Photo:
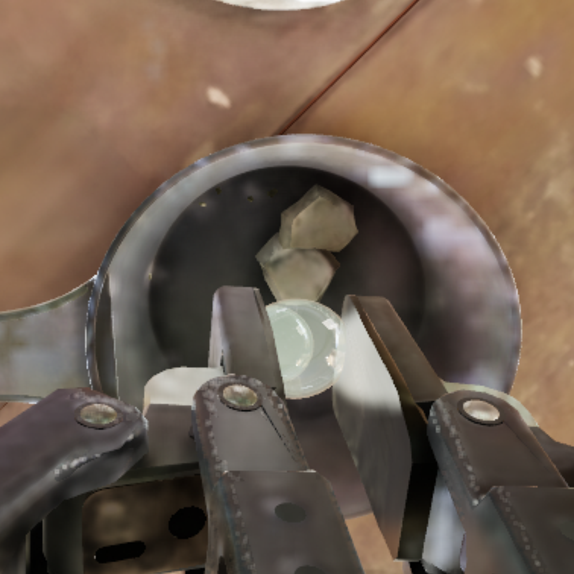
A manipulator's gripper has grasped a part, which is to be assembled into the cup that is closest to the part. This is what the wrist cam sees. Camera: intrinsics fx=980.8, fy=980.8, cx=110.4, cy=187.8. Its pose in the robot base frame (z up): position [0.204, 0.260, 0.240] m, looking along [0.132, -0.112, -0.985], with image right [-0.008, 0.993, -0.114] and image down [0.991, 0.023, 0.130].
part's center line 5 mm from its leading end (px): (295, 354)
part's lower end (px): (291, 337)
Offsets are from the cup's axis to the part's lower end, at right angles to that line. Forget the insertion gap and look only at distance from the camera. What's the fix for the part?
Move it away from the camera.
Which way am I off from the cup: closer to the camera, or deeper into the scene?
Closer to the camera.
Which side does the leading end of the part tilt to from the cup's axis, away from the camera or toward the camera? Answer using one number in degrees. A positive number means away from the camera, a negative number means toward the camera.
-19
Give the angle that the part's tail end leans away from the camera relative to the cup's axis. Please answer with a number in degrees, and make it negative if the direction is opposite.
19
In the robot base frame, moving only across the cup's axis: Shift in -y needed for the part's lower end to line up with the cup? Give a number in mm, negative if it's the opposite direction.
-4.1
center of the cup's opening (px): (300, 341)
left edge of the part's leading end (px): (241, 348)
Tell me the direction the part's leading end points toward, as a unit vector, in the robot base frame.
[-0.32, -0.07, -0.95]
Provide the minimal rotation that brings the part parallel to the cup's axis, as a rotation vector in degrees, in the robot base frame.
[4, -19, 0]
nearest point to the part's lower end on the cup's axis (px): (313, 391)
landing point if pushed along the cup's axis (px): (281, 295)
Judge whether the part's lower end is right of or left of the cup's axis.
left
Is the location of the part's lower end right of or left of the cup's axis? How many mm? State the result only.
left, 1.4 mm
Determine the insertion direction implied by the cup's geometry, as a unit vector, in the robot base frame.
[0.00, 0.00, -1.00]
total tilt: 19 deg
